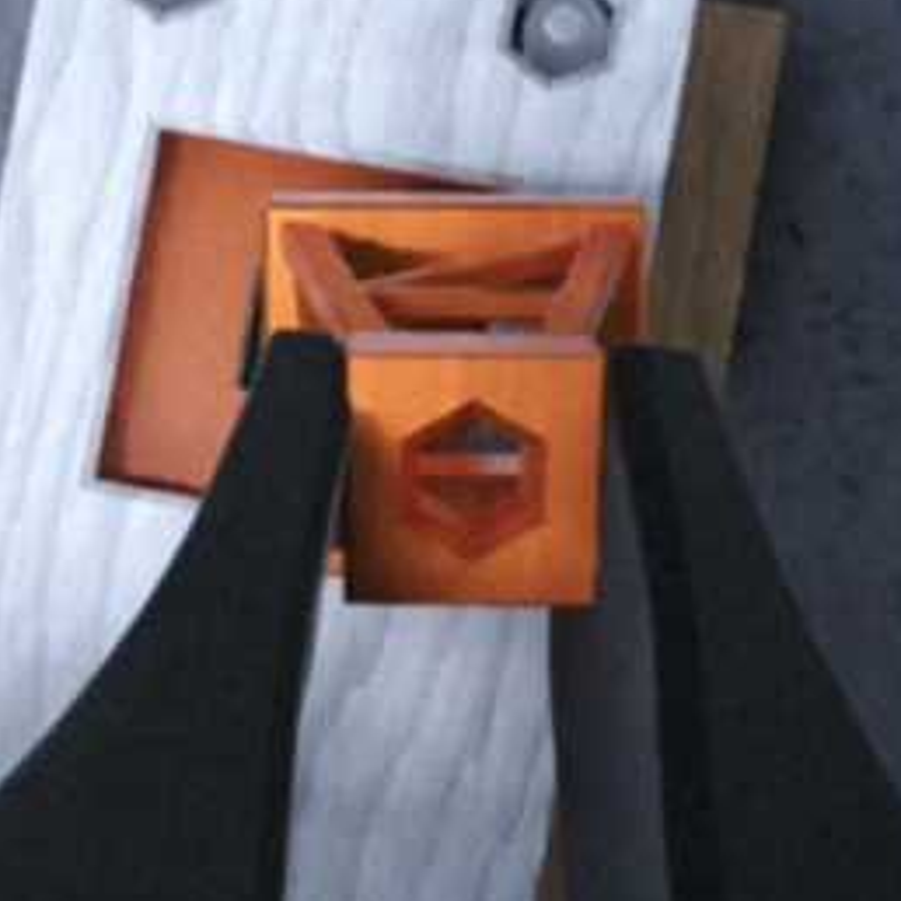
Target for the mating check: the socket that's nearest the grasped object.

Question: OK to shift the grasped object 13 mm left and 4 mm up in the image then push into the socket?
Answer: Not yet. Tilt the grasped object's rear end 3 deg left and 12 deg up in the image, pivoting on its leading end. Turn it 10 deg clockwise, as seen from its rear end. Then make that move, and push it straight in.
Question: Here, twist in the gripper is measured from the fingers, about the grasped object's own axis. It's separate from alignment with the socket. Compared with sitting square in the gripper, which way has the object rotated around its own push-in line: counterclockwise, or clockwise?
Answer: It has rotated counterclockwise, by 6 degrees.
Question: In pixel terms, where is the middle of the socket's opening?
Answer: (302, 334)
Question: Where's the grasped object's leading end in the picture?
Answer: (448, 375)
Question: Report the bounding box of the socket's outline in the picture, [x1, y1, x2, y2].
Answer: [84, 118, 520, 552]
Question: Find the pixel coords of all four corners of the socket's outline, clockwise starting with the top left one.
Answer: (153, 118), (520, 183), (453, 552), (84, 484)
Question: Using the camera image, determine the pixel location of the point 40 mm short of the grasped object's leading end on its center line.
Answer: (472, 478)
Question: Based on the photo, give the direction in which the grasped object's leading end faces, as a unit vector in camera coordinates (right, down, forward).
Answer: [0.01, -0.16, 0.99]
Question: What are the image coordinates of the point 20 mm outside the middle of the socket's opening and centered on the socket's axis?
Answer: (283, 320)
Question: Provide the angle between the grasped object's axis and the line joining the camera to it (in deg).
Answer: 10 deg
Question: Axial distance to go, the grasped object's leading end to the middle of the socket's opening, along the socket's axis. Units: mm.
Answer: Can't tell exactly when looking along the axis: about 4 to 27 mm. A side view would settle it.
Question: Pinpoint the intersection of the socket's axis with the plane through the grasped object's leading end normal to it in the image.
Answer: (294, 328)
